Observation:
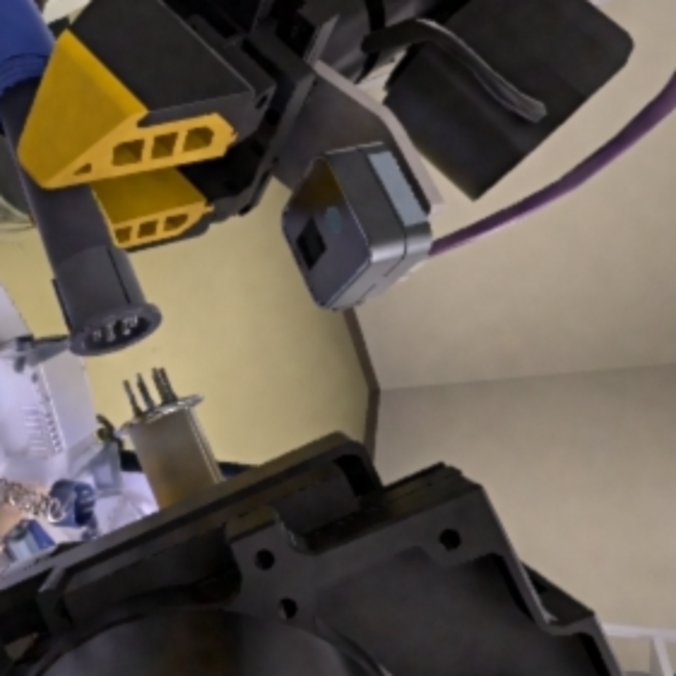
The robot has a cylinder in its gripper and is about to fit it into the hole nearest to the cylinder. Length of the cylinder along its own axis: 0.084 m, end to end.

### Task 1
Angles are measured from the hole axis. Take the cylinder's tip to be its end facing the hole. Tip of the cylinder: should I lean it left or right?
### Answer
Right.

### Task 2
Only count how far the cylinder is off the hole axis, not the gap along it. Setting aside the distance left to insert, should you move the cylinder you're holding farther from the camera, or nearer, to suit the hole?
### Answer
Nearer

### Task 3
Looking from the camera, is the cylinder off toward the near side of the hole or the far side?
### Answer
Far side

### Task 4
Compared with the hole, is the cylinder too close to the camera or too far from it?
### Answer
Too far

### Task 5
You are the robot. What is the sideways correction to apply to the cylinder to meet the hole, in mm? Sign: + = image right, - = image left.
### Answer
-3 mm
